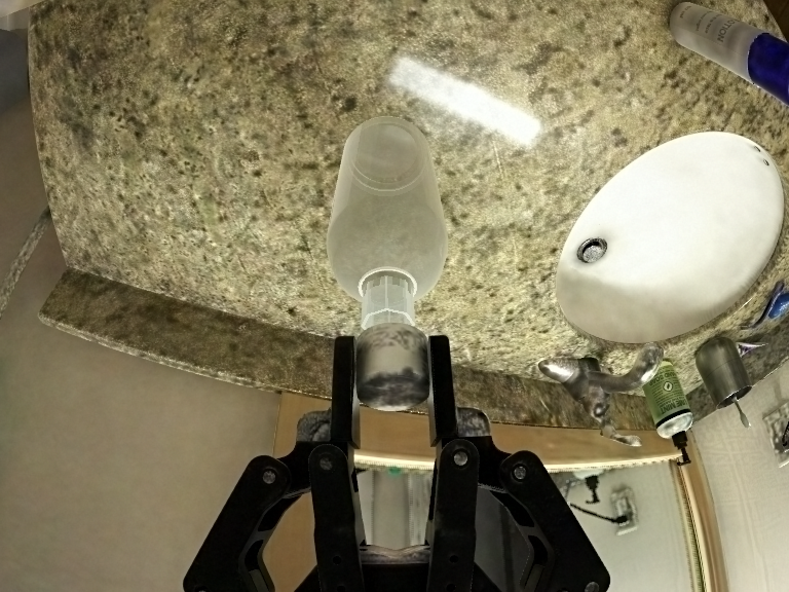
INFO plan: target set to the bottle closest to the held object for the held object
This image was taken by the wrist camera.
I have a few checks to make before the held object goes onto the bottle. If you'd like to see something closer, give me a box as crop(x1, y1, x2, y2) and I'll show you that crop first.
crop(310, 260, 470, 420)
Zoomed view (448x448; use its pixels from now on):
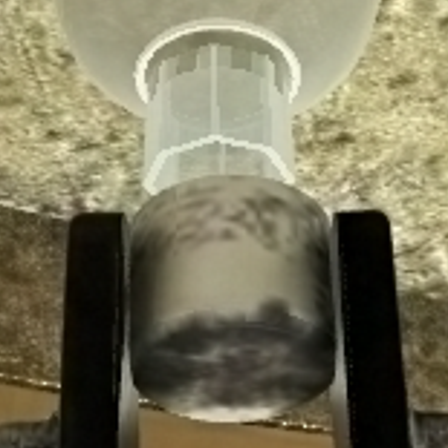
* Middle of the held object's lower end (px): (230, 241)
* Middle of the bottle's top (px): (218, 183)
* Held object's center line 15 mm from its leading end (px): (232, 330)
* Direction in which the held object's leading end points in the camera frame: [-0.02, -0.70, 0.72]
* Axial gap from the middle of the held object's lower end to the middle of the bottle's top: 14.8 mm
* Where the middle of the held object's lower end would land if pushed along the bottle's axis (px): (229, 159)
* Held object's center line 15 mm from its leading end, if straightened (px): (231, 335)
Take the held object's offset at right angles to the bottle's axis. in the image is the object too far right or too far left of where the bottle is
too far right
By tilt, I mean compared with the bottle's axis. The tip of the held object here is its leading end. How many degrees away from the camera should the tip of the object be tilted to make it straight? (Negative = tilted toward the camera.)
-4.1°
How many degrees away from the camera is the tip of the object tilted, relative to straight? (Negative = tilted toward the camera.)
4.1°
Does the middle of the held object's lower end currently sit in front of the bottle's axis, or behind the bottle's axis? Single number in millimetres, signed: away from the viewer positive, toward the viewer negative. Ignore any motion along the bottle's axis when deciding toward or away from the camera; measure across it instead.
-6.0
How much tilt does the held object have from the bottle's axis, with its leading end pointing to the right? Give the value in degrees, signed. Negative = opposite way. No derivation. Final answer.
-0.2
